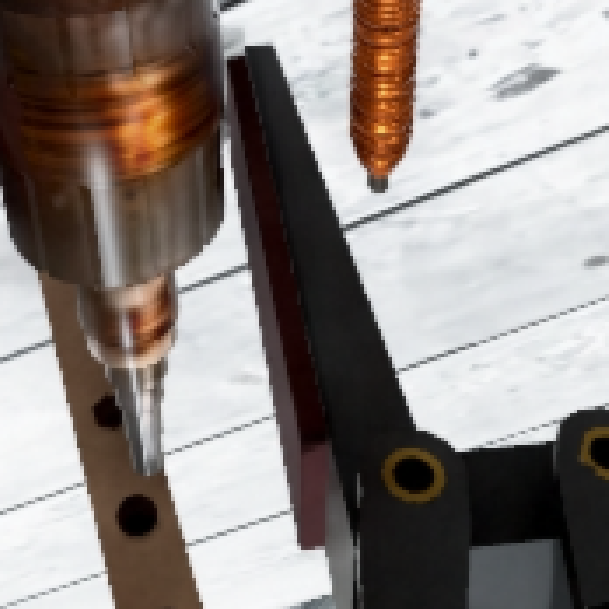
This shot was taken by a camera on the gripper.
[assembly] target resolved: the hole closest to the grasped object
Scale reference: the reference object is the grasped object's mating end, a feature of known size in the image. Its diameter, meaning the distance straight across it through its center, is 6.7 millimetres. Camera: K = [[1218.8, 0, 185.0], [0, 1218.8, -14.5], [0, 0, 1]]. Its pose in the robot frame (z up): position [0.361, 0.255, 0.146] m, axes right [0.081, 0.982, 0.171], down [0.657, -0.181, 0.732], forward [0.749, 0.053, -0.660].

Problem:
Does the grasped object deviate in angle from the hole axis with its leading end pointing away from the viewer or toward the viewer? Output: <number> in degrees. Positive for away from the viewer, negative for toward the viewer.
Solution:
-18

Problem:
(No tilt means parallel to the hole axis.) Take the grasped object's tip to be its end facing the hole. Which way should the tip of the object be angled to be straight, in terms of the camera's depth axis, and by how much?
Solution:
Away from the camera, 18°
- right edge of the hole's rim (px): (157, 511)

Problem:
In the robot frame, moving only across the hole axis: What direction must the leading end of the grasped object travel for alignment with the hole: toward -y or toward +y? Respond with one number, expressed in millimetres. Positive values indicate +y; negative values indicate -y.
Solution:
-3
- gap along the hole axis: 14 mm

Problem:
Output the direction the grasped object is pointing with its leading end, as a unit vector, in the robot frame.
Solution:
[0.95, -0.06, 0.31]

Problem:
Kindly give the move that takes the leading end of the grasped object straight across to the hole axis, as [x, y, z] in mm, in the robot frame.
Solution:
[-0.2, -3.4, 3.4]
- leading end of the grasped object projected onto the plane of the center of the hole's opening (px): (152, 493)

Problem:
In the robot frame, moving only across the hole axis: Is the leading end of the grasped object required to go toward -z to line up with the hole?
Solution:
no
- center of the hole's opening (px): (137, 515)

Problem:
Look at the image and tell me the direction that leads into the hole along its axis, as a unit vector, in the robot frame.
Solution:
[1.00, -0.05, 0.00]
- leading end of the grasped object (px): (148, 464)

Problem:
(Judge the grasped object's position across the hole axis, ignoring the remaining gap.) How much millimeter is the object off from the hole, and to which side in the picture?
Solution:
3 mm to the right
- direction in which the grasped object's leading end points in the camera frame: [0.07, 0.86, 0.50]

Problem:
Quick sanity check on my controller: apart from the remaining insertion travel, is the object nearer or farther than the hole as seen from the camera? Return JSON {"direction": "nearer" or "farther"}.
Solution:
{"direction": "farther"}
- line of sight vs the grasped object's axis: 39°
